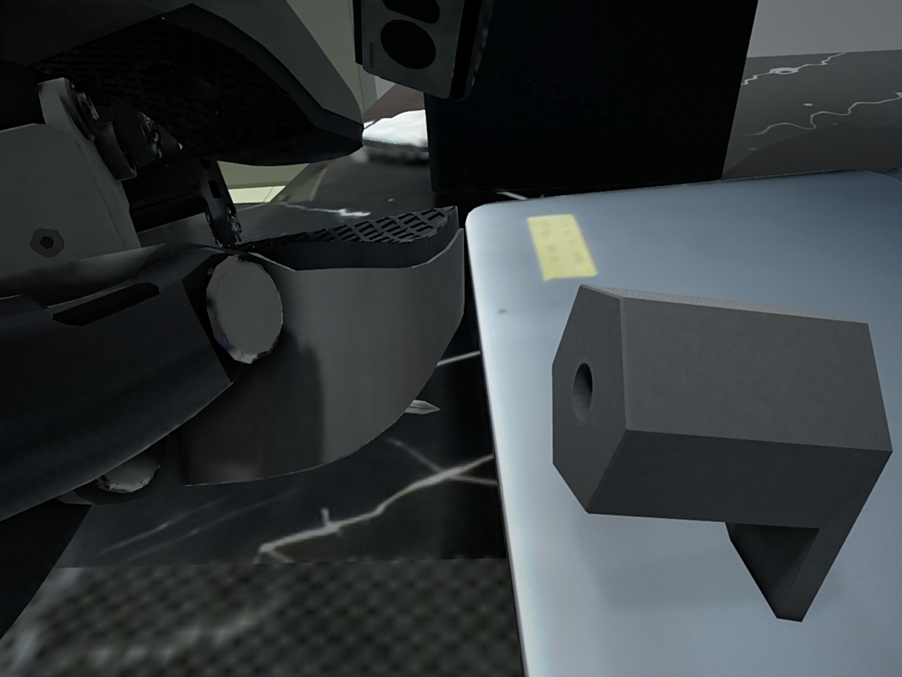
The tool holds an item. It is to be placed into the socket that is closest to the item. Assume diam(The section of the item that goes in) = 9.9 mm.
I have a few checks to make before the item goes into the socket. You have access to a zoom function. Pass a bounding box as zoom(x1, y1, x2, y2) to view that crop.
zoom(390, 350, 610, 570)
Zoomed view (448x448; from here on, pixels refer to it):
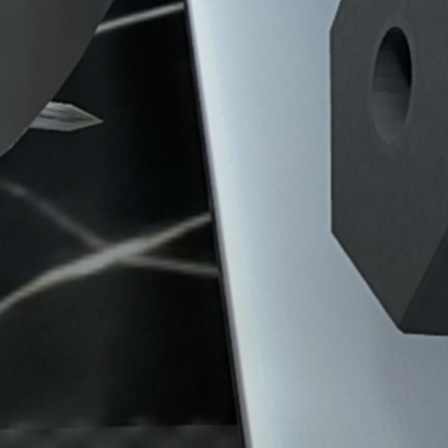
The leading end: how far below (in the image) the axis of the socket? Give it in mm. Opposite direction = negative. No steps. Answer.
+6
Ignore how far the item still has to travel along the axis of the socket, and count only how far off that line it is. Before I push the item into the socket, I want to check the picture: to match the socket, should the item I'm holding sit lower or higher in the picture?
higher
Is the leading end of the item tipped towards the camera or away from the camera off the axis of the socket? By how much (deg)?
0°
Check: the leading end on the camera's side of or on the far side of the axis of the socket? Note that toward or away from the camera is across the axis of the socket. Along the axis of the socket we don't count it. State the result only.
far side
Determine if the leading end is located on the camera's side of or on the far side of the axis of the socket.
far side
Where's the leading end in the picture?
[103, 121]
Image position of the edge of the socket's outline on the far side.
[372, 84]
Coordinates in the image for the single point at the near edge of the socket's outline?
[411, 84]
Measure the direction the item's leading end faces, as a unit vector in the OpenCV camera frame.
[0.99, 0.12, 0.12]
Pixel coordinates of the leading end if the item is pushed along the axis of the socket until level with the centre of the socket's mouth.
[374, 144]
